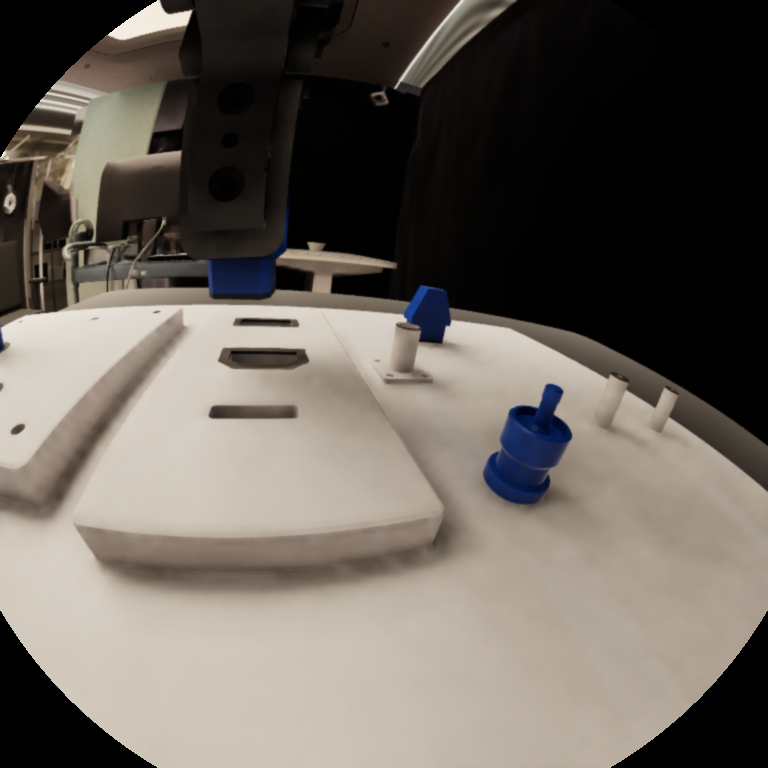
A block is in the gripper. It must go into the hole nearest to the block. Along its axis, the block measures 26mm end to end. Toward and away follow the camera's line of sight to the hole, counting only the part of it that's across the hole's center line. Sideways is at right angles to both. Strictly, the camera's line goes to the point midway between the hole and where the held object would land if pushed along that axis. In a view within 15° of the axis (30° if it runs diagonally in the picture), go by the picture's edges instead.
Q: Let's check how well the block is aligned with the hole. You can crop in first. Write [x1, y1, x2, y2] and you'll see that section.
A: [130, 230, 310, 410]
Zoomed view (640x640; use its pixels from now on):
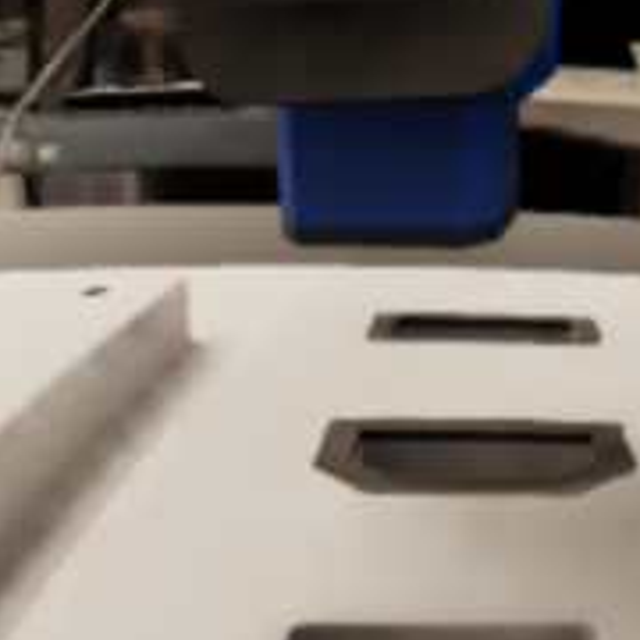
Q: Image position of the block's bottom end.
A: (395, 229)
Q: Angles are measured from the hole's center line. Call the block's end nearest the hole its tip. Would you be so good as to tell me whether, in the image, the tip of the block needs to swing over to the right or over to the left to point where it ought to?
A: It needs to swing 5° over to the left.
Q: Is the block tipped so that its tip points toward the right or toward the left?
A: Its tip points toward the right.
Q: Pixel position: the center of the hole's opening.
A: (471, 452)
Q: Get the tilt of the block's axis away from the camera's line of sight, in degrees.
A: 73°
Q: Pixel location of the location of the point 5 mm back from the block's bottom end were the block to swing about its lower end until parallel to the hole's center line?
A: (399, 159)
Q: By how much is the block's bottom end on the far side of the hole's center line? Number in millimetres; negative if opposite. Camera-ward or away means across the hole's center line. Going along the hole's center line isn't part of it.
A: 3.3
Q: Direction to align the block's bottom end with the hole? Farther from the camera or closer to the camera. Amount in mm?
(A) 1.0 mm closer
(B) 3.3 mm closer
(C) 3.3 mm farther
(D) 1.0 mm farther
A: B
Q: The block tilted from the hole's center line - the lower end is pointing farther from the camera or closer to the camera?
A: farther
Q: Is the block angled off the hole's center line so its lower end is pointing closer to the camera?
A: no
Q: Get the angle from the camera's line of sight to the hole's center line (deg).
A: 69°
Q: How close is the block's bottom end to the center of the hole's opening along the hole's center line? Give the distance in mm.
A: 15.8 mm
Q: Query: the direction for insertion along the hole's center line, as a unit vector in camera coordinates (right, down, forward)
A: [-0.16, 0.90, 0.40]
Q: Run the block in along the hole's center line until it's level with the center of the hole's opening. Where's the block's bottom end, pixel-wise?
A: (392, 438)
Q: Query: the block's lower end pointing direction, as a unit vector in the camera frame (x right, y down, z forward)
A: [-0.14, 0.83, 0.54]
